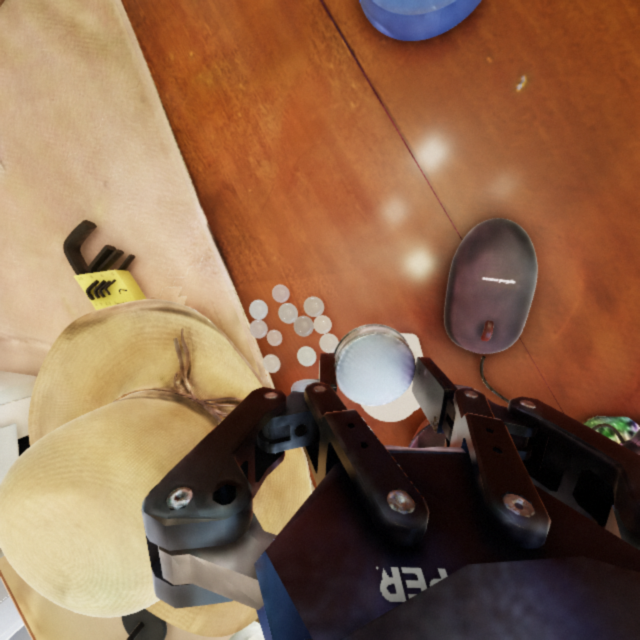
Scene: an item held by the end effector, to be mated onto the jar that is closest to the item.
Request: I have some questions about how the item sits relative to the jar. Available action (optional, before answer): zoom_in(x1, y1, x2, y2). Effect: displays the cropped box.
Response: zoom_in(280, 220, 490, 430)
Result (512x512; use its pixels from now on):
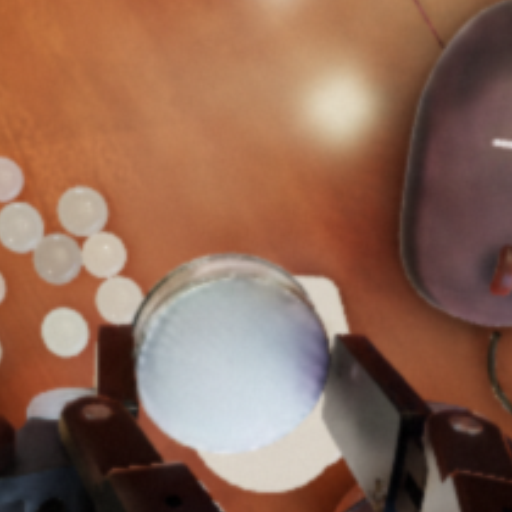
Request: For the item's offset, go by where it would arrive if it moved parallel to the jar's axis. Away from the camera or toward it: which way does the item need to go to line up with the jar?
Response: away
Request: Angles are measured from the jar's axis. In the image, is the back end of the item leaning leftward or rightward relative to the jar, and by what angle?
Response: Rightward, 18°
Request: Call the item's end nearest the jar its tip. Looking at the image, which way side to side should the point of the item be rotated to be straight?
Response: Right
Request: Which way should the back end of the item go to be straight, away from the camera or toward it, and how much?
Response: Toward the camera, 8 degrees.
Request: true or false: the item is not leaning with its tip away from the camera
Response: true
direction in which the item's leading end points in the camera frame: [-0.02, -0.31, 0.95]
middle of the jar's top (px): [262, 417]
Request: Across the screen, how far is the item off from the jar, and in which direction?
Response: 12.7 mm to the left
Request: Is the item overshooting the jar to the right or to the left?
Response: left
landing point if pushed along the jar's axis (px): [228, 331]
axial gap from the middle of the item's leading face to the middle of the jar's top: 13.6 mm
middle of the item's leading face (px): [223, 345]
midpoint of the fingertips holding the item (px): [224, 363]
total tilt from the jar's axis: 19°
